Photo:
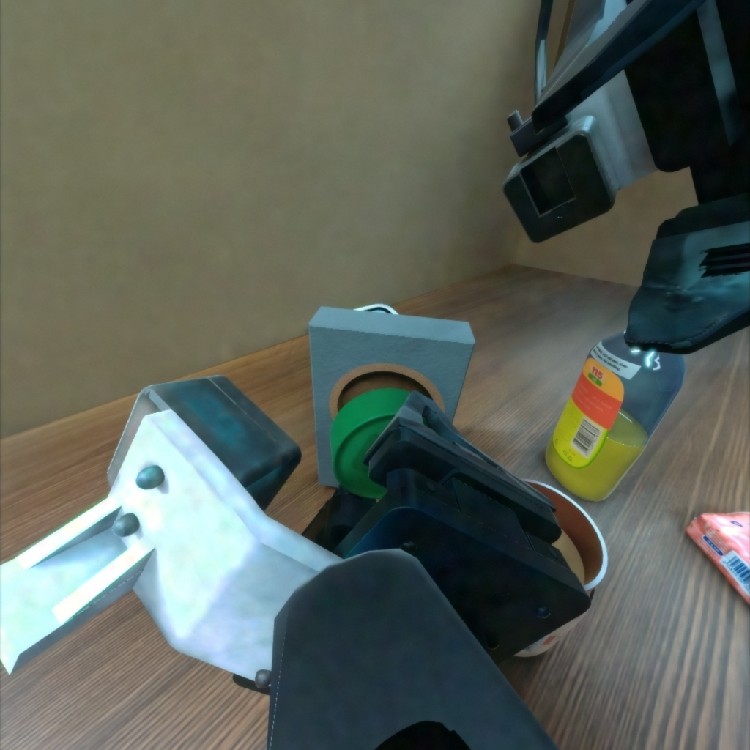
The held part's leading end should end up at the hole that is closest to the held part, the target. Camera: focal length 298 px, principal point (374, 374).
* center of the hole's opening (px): (385, 412)
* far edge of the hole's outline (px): (380, 446)
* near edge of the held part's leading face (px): (387, 388)
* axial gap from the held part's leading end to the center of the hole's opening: 19.7 mm
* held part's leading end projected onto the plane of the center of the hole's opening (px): (385, 412)

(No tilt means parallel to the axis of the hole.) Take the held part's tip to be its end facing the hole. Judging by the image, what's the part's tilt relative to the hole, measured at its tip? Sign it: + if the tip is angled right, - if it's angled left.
-16°

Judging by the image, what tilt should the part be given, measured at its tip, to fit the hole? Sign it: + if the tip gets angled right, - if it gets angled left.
16°

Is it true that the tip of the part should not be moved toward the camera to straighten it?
No

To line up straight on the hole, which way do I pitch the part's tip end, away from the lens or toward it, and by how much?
Toward the lens, 6°
